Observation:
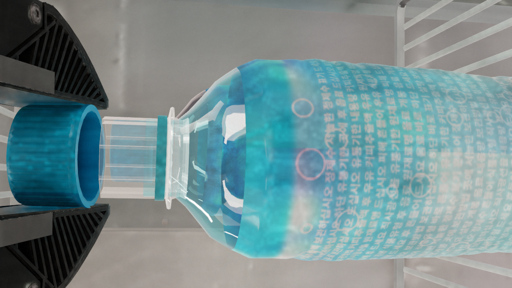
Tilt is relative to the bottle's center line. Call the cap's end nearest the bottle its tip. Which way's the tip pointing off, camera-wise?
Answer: Toward the camera.

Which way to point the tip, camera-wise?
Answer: Away from the camera.

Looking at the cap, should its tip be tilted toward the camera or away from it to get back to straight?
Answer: away
